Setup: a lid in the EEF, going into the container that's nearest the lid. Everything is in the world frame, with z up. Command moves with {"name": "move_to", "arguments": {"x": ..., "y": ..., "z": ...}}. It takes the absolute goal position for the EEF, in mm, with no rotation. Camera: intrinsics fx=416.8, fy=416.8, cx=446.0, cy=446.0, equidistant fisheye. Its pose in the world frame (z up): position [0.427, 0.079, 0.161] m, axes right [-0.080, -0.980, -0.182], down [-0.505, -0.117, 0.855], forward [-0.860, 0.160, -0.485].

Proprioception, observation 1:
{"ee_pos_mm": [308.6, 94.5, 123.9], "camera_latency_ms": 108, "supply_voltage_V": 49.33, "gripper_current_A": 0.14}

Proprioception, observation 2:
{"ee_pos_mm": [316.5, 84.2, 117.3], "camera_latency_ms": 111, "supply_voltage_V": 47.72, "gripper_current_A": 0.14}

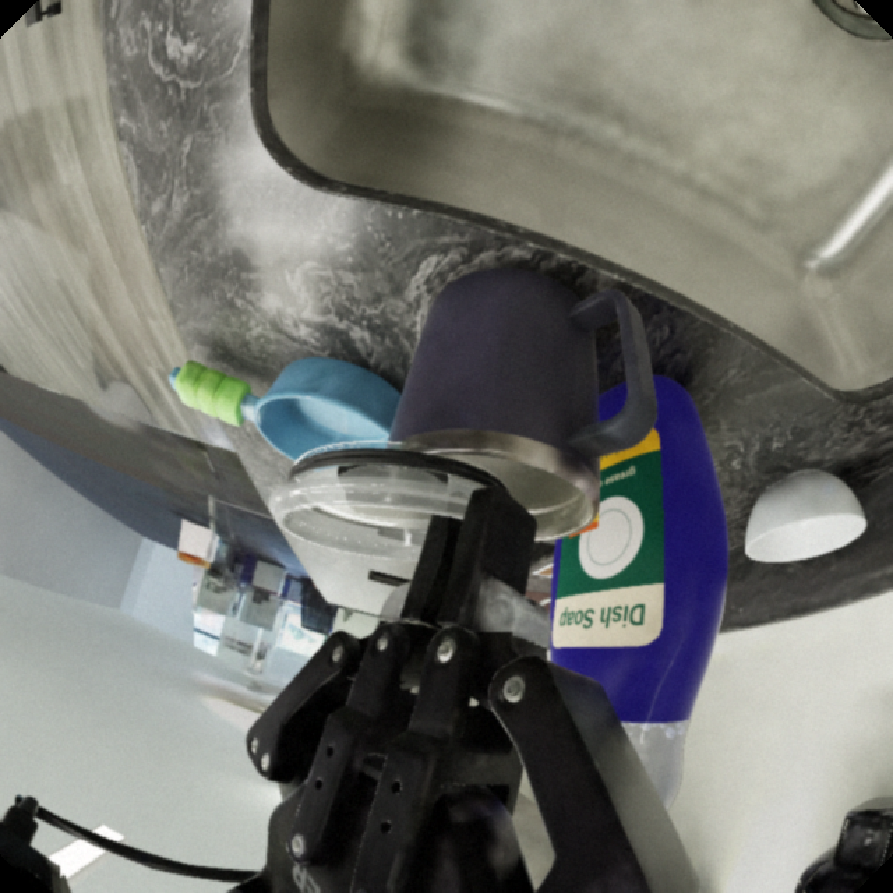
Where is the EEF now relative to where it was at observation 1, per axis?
[7.9, -10.3, -6.6]
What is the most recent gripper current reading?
0.14 A
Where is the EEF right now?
[316.5, 84.2, 117.3]
